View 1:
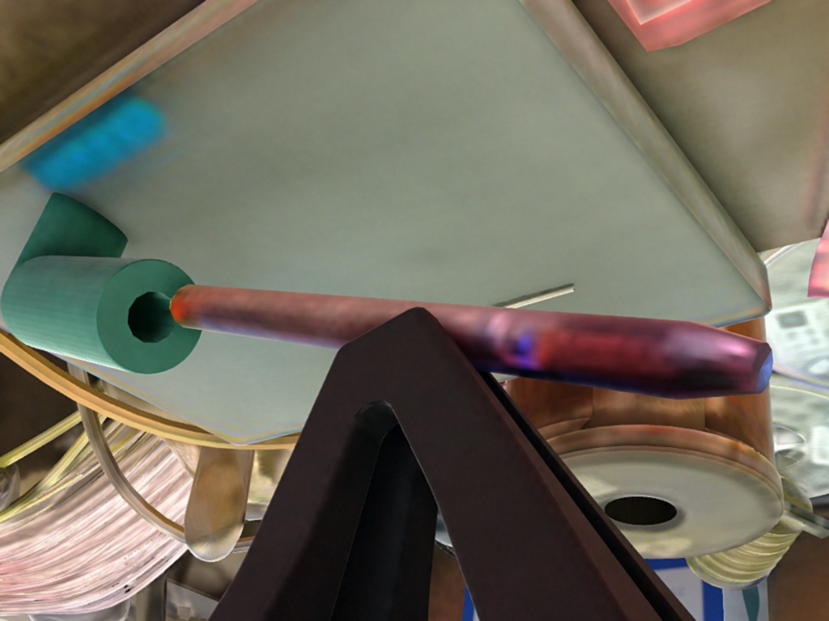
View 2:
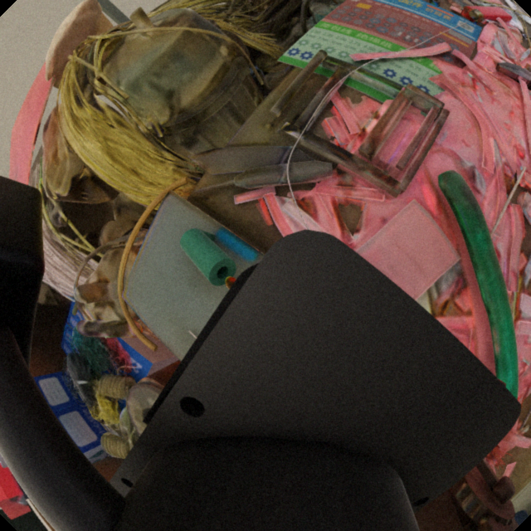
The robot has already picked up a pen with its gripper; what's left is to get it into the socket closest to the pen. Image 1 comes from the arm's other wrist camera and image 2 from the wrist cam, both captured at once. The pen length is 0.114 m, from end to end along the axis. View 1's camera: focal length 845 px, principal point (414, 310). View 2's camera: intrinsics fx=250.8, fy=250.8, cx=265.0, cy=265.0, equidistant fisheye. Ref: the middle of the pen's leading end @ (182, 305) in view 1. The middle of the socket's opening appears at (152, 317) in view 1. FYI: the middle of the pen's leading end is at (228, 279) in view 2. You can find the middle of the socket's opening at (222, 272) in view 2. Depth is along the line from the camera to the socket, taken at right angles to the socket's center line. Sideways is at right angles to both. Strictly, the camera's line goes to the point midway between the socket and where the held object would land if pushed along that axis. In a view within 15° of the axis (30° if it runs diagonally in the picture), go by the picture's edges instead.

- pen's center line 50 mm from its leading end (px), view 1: (347, 323)
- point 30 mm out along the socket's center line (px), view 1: (234, 329)
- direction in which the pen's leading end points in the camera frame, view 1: [-0.70, -0.06, 0.71]
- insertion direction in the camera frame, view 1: [-0.69, -0.06, 0.72]
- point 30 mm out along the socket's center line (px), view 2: (247, 297)
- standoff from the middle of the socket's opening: 4.1 mm
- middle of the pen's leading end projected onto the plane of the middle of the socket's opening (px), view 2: (225, 276)
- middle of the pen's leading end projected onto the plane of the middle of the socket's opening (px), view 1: (172, 304)
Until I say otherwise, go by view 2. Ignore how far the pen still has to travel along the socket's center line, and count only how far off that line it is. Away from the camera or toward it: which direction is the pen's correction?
Toward the camera.
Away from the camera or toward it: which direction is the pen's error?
Away from the camera.
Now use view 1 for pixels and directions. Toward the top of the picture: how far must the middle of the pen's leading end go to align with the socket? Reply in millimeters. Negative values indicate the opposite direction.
-3.1
